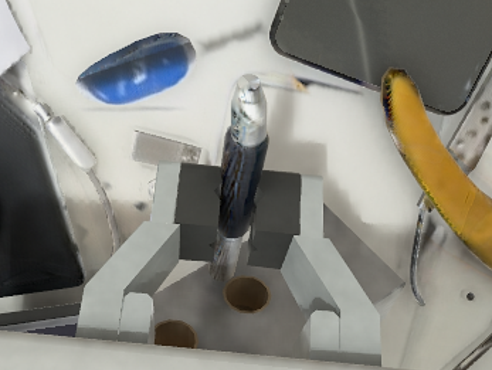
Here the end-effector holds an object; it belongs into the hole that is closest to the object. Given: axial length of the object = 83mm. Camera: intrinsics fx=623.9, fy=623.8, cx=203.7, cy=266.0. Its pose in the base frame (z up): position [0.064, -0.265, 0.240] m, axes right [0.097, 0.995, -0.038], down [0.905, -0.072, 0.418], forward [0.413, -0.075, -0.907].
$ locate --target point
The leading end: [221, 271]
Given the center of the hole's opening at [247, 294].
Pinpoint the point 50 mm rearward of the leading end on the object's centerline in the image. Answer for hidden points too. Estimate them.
[234, 181]
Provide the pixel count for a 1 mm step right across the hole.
3.3
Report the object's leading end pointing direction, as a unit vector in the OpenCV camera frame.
[-0.03, 0.42, 0.91]
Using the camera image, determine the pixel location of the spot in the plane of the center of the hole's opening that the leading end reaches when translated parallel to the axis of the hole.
[220, 280]
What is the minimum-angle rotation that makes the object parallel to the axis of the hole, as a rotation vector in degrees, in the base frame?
[-2, -8, 0]
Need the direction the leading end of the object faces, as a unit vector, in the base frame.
[0.75, -0.13, -0.65]
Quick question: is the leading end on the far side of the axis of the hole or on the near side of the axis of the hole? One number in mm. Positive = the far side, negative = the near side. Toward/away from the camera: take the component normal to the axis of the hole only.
3.1
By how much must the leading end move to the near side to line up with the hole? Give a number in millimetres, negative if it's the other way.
3.1
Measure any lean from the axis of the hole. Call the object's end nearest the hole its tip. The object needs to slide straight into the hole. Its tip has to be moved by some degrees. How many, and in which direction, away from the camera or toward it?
9 degrees, toward the camera.
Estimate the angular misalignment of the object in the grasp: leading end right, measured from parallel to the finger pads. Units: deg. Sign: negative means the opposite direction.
1
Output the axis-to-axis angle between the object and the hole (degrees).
9°
